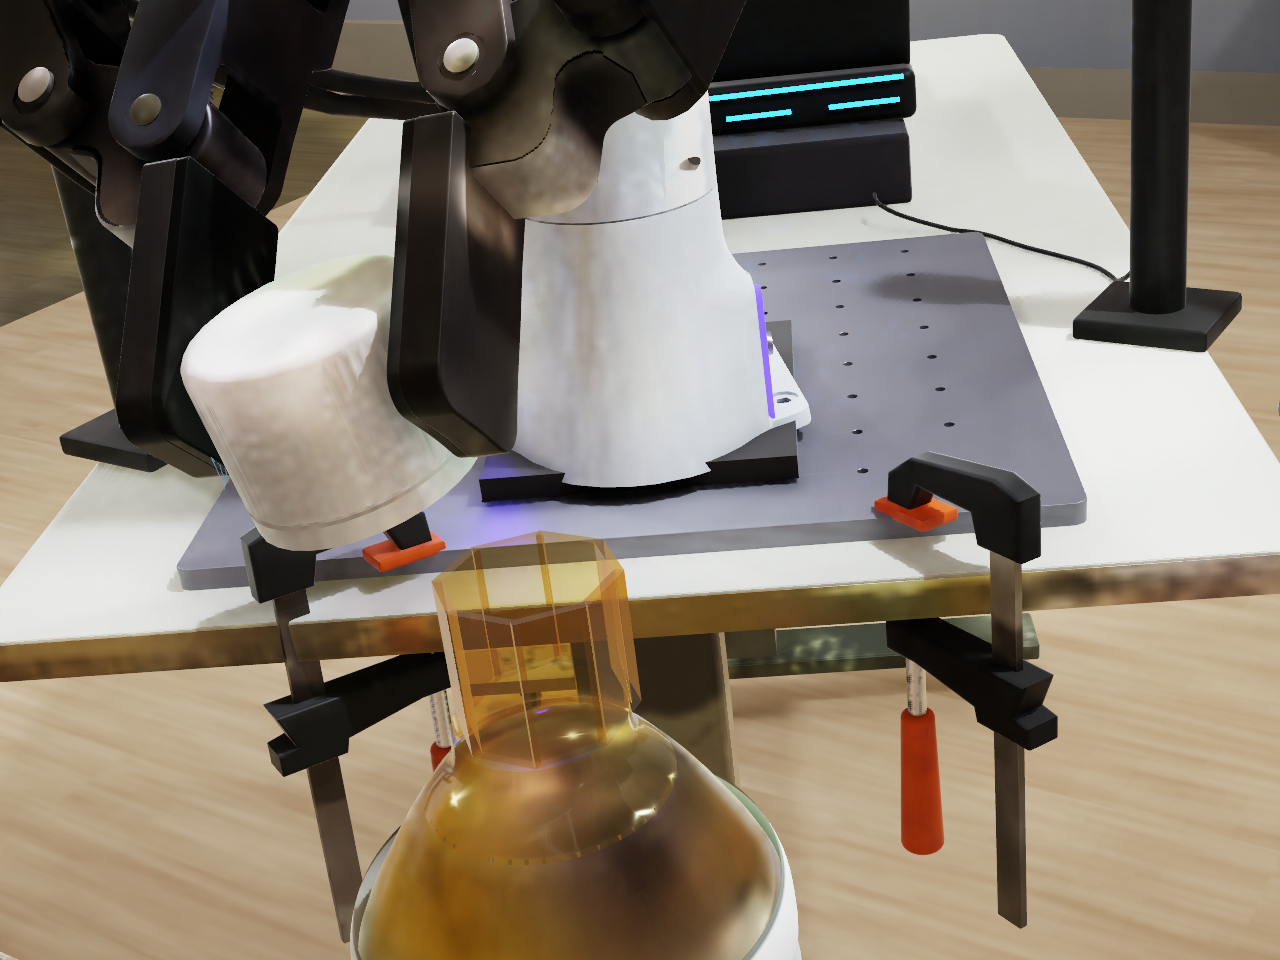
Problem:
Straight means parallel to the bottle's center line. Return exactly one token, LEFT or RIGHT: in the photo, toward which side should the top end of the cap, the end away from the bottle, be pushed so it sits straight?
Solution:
RIGHT
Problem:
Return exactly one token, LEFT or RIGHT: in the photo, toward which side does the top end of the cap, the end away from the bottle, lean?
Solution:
LEFT
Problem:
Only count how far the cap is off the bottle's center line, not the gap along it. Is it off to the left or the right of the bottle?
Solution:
left
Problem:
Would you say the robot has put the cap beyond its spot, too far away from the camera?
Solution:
No
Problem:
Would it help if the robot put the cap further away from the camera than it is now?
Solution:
Yes
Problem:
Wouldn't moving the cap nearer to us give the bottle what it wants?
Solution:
No
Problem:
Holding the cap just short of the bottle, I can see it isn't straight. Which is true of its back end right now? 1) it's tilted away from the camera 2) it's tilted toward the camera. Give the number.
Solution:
2
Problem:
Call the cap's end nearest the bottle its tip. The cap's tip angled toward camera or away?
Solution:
away
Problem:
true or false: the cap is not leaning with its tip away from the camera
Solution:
false
